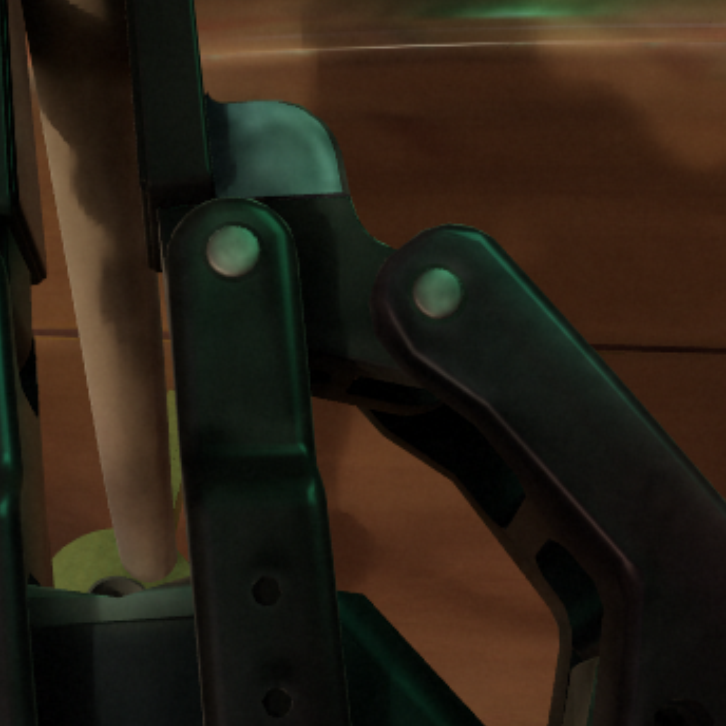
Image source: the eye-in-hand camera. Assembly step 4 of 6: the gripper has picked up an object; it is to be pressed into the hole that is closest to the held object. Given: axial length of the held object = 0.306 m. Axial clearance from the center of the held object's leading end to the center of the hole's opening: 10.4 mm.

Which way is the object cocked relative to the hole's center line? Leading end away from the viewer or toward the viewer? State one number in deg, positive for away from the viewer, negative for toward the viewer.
0

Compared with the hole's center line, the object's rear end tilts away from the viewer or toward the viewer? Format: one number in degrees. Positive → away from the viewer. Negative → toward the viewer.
0

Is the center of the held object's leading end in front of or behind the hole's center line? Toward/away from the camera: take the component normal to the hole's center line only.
Behind

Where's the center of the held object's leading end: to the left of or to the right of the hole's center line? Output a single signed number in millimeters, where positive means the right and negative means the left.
7

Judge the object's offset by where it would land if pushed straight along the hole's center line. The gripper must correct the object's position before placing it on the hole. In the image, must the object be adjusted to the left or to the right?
To the left

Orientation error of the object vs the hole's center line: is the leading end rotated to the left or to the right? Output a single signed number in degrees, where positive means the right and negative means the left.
4

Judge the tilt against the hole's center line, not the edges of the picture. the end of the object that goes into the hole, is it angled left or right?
right

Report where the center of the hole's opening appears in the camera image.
x=118, y=604

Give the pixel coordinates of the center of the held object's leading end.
x=149, y=561

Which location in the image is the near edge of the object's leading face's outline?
x=149, y=585

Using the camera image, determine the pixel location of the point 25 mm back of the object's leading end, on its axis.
x=142, y=517

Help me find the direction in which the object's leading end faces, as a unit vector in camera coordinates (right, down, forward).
[0.06, 0.46, 0.88]

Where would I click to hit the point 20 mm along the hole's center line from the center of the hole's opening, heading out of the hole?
x=118, y=573

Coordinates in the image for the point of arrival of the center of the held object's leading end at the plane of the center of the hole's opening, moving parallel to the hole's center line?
x=149, y=577
